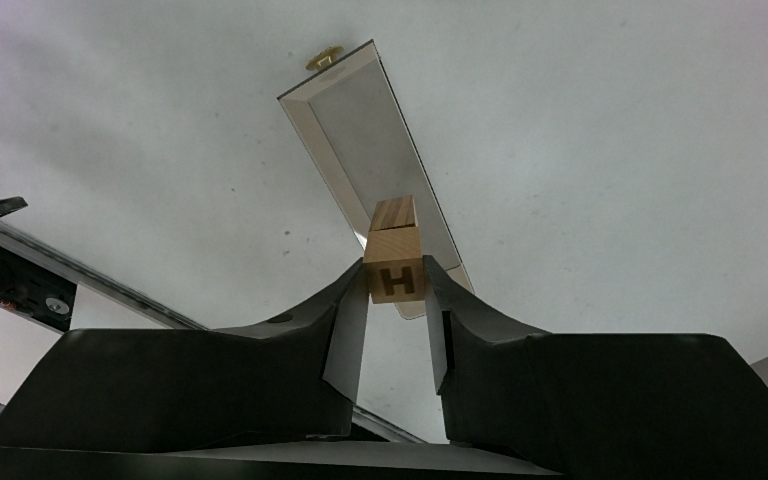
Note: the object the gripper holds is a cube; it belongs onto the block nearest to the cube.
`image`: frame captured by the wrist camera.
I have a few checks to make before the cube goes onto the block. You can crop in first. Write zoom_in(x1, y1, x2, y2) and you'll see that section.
zoom_in(350, 200, 450, 300)
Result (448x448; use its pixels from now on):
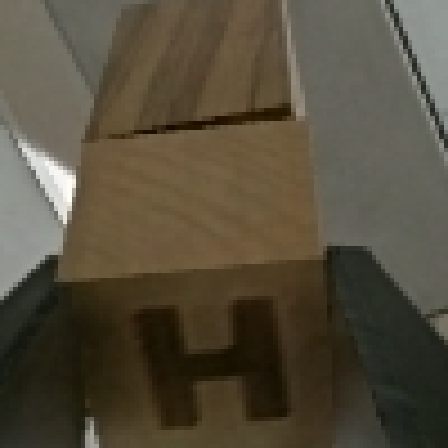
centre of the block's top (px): [207, 216]
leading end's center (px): [209, 220]
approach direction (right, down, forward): [0.07, -0.44, 0.89]
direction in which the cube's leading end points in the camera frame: [0.06, -0.55, 0.83]
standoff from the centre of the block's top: 4 mm
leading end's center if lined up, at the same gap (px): [206, 230]

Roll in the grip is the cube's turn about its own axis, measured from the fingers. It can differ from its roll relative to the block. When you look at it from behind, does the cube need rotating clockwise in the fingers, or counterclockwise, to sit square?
clockwise

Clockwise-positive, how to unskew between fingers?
+6°

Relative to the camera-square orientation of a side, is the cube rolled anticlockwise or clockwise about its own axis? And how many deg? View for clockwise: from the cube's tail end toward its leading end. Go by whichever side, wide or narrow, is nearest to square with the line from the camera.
anticlockwise, 9°

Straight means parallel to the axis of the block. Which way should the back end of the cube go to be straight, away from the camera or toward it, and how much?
Toward the camera, 7 degrees.

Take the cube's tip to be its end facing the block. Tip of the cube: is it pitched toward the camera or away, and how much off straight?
Toward, 7°

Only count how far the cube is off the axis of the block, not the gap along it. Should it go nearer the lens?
No

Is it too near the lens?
Yes
